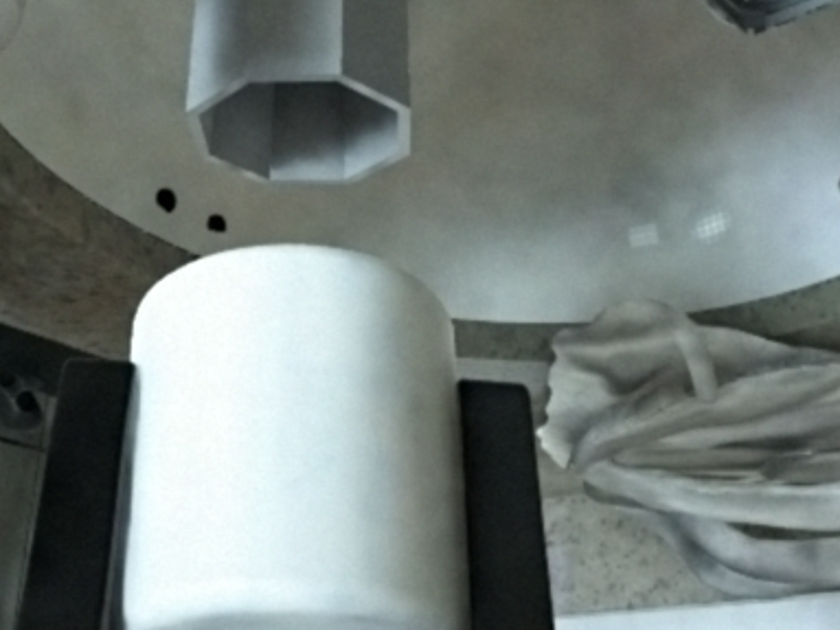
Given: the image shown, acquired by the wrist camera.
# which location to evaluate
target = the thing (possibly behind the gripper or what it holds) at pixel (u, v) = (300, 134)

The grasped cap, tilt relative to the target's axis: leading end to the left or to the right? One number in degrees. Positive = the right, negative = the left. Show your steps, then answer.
Leading end at (293, 319)
30 mm back along its center line: (287, 610)
If it were straight, that would be at (284, 618)
The difference has a component of 2.6 px to the right
At about 10.62 px/mm, that's 2.6 / 10.62 = 0.2 mm
Its tail end leans asin(0.2 / 30) = 0° that way
Answer: 0
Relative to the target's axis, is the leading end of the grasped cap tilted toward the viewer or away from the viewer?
away
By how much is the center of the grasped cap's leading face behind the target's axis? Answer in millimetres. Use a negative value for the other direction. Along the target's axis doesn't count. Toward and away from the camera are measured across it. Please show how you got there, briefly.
Leading end at (293, 319), target at (300, 134)
Gap along the axis ≈ 25.2 mm
Pushed straight on, it lands at (299, 121)
Its miss has a component of 12.7 px toward the viewer
Scale that way ≈ 4.12 px/mm
Offset = 12.7 / 4.12 = 3.1 mm
Answer: -3.1
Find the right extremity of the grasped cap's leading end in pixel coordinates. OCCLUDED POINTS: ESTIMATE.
(448, 323)
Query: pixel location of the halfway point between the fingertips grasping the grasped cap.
(295, 403)
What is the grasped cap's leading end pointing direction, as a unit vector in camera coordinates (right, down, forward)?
[0.02, -0.78, 0.63]
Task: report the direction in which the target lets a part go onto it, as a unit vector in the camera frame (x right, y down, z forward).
[0.03, -0.85, 0.52]
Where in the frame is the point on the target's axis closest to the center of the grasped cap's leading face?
(294, 329)
